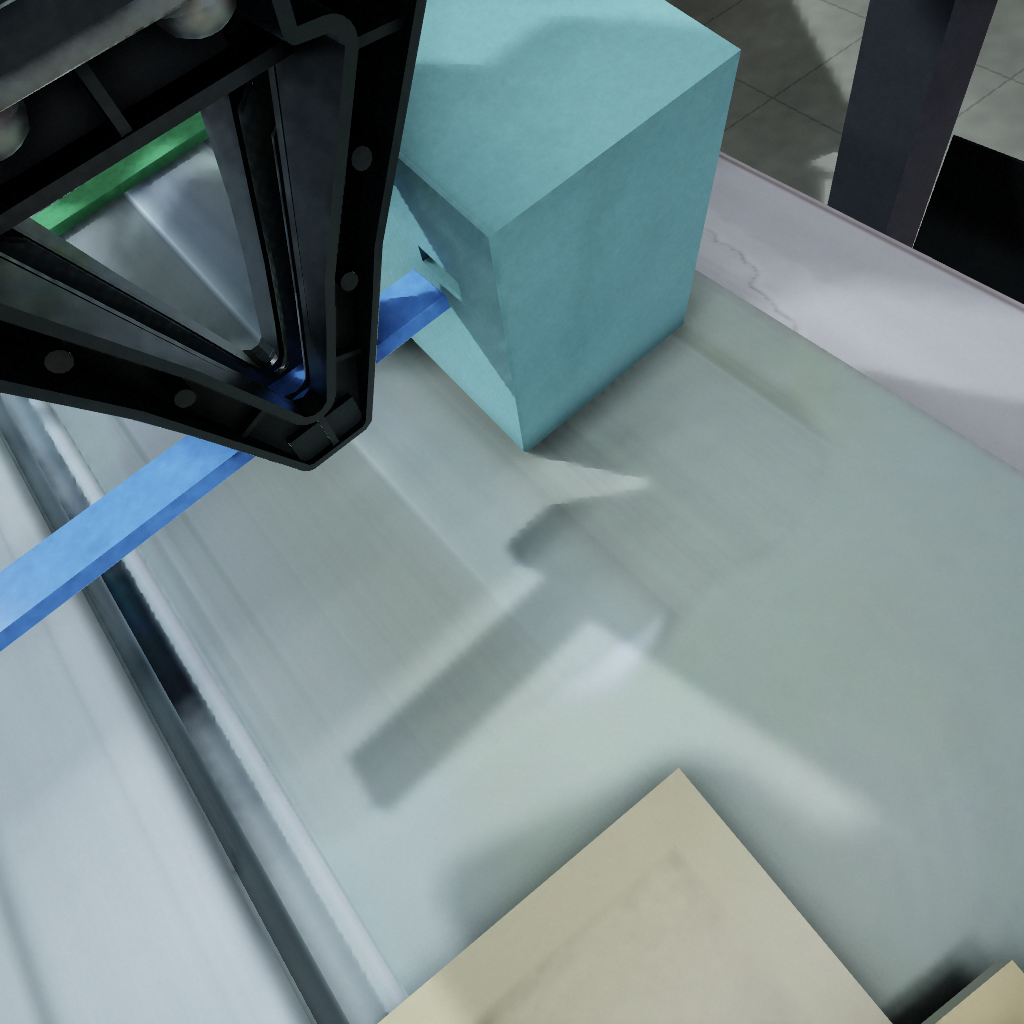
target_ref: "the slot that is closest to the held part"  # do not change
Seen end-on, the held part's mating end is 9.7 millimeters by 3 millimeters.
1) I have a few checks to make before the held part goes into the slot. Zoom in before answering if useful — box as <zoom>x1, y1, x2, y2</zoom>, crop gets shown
<zoom>360, 210, 510, 360</zoom>
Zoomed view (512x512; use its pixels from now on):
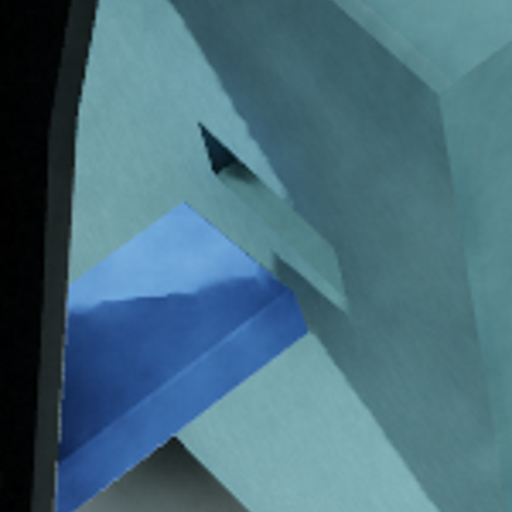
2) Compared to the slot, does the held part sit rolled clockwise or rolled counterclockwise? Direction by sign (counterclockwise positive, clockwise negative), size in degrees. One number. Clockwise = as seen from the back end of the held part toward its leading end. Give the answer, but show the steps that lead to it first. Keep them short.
Across its leading end, its midline runs from [238, 241] to [256, 287]
Matched to the slot, that would run from [242, 244] to [252, 285]
So it's rolled about 11° counterclockwise
Final answer: 11
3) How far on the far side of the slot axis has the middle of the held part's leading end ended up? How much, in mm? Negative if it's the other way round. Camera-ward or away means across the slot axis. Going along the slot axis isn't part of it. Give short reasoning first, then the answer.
Leading end at [247, 265], slot at [272, 210]
Gap along the axis ≈ 2.0 mm
Pushed straight in, it lands at [280, 240]
Its miss has a component of 11.1 px to the far side
Scale that way ≈ 5.96 px/mm
Offset = 11.1 / 5.96 = 1.9 mm
Final answer: 1.9
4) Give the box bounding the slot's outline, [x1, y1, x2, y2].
[197, 119, 347, 300]
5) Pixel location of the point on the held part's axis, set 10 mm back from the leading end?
[86, 384]
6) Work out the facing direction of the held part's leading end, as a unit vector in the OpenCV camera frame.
[0.75, -0.63, 0.19]
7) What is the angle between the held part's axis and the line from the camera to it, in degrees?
73
